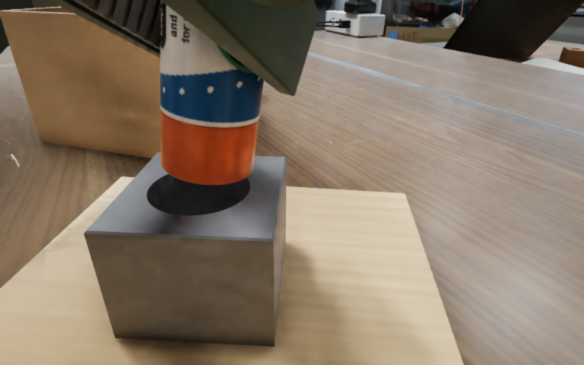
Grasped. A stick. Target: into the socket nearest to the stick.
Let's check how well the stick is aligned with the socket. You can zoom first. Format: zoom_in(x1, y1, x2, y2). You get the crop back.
zoom_in(60, 20, 320, 280)
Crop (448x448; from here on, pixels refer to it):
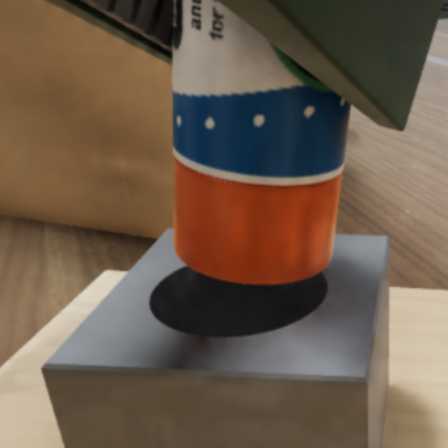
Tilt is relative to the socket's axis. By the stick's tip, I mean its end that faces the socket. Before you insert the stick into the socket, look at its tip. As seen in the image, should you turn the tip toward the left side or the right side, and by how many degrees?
The right side, 8 degrees
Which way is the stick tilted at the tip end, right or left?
Left
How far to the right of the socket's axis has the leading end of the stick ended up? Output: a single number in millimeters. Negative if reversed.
+3.2
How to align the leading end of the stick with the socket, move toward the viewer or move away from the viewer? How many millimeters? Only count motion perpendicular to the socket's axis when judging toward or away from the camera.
toward, 2.7 mm
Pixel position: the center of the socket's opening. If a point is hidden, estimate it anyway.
x=240, y=289
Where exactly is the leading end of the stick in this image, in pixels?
x=255, y=249
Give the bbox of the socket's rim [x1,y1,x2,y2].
[150, 252, 327, 337]
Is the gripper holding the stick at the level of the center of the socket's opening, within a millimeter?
no
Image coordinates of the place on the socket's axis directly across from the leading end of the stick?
x=237, y=257
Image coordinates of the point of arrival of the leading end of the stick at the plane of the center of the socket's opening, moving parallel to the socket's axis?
x=258, y=281
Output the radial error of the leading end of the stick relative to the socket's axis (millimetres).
4.2 mm
